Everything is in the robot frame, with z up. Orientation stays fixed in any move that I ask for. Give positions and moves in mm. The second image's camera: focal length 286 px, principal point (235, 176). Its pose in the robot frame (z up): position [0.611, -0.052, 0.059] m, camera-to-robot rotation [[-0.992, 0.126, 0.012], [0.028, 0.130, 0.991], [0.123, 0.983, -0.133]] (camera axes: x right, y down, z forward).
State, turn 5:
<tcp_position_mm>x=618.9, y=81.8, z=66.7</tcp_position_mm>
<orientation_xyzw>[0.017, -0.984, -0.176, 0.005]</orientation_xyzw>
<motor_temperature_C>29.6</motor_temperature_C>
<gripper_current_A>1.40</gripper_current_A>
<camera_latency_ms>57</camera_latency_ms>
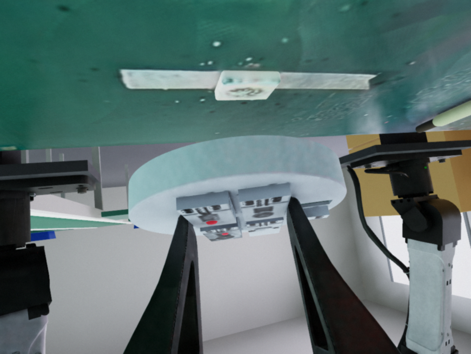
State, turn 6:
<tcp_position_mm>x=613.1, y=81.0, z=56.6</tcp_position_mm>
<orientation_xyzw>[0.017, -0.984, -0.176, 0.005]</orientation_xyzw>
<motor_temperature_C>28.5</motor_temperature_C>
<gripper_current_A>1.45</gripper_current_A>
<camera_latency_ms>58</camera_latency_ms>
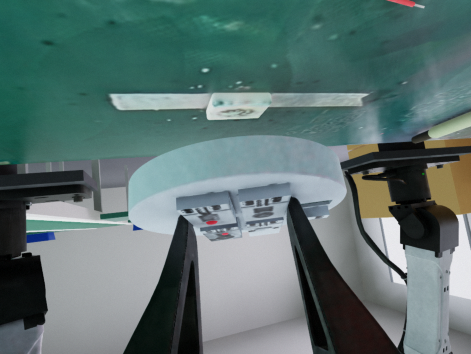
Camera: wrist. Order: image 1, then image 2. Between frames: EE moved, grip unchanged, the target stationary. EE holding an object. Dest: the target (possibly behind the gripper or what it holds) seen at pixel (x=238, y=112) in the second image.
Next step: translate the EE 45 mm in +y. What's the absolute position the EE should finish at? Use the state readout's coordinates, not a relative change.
x=613.1, y=126.0, z=56.6

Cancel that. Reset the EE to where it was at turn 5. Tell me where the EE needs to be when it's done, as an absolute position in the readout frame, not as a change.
x=618.9, y=81.8, z=66.7

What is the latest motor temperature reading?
28.5 C
